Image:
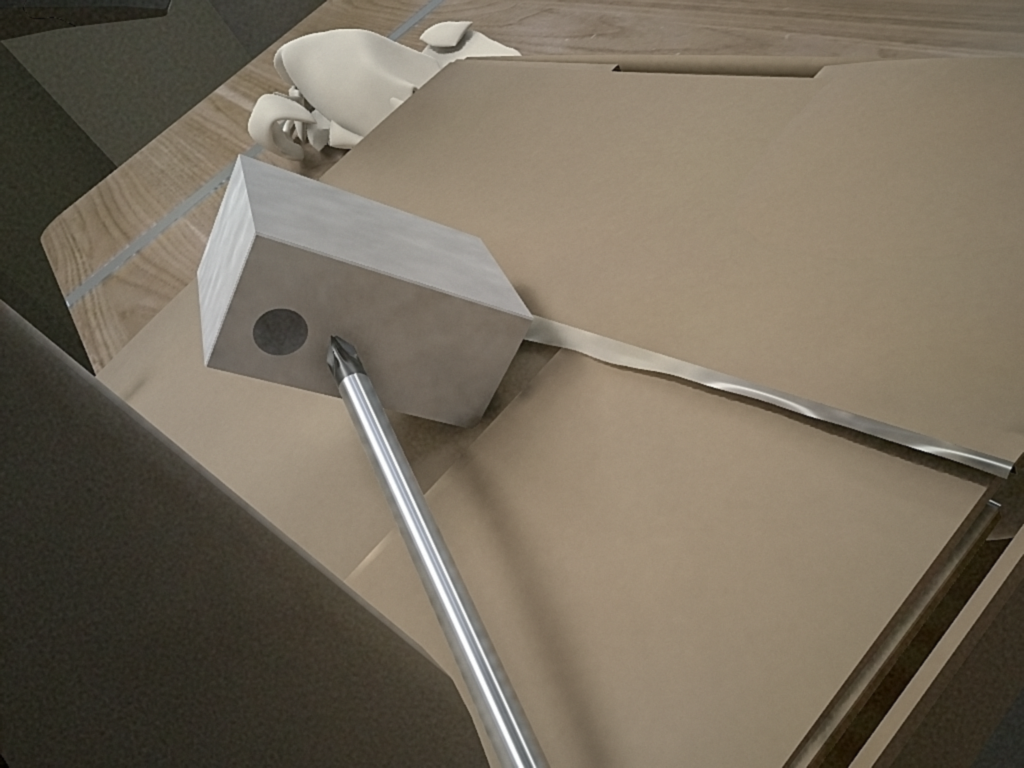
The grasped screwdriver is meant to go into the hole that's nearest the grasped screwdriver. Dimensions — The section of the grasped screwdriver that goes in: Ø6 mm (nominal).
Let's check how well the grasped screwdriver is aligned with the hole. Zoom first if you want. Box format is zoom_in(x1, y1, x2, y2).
zoom_in(220, 220, 450, 450)
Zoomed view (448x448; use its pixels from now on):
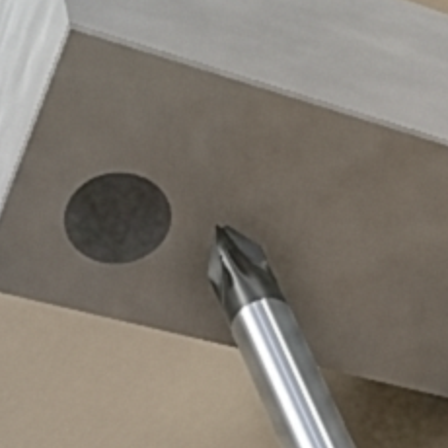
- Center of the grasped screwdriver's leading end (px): [220, 230]
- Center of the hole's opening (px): [118, 218]
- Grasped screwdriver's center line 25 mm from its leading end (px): [296, 401]
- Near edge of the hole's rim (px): [105, 173]
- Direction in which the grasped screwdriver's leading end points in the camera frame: [-0.40, -0.66, 0.63]
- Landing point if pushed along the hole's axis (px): [216, 217]
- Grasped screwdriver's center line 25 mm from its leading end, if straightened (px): [262, 368]
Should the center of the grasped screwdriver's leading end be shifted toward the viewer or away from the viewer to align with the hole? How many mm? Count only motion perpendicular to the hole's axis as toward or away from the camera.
Toward, 3 mm
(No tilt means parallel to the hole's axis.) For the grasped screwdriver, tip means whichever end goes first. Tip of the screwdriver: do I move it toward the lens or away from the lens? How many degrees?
Away from the lens, 11.6°
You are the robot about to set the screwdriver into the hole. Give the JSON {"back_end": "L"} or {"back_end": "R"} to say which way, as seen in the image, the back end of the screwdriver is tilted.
{"back_end": "R"}
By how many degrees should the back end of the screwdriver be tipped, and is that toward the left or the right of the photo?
5.4°, toward the left.
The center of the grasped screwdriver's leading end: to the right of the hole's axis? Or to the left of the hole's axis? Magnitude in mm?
Right, 9 mm
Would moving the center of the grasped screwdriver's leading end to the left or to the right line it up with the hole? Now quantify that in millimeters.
Left, 9 mm
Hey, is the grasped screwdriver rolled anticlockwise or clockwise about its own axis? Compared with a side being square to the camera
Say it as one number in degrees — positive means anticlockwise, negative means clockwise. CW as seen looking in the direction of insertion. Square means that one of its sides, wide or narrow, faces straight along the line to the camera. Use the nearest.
-33.5
